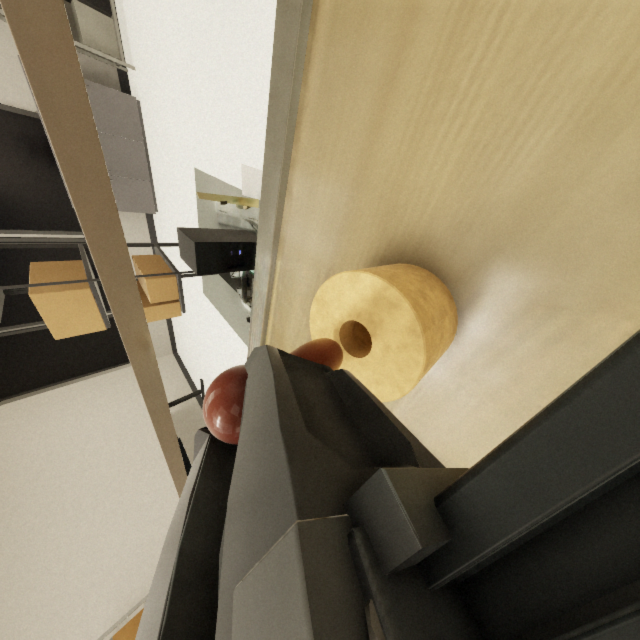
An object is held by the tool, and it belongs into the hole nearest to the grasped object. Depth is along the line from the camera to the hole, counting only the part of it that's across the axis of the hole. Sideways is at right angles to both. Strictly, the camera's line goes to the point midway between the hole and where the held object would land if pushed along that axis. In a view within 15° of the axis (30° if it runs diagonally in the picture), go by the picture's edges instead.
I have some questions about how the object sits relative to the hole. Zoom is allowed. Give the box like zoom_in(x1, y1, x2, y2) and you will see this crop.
zoom_in(270, 290, 380, 400)
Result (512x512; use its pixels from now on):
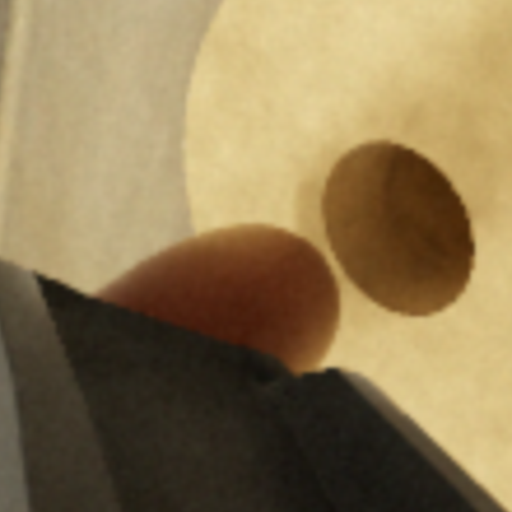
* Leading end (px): (272, 298)
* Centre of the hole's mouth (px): (393, 229)
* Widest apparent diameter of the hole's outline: 186 px
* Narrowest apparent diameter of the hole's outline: 138 px
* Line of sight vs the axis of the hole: 41 degrees
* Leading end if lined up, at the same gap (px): (336, 259)
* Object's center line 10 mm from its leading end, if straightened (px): (208, 331)
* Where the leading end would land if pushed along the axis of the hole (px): (328, 268)

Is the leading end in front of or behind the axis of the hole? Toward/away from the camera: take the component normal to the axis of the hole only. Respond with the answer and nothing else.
Behind

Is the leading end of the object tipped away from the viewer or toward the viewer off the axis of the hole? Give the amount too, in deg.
27 degrees away

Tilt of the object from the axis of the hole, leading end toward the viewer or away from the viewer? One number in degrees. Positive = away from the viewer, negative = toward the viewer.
27

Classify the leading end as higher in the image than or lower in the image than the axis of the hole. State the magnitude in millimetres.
0.5 mm lower
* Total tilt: 27 degrees
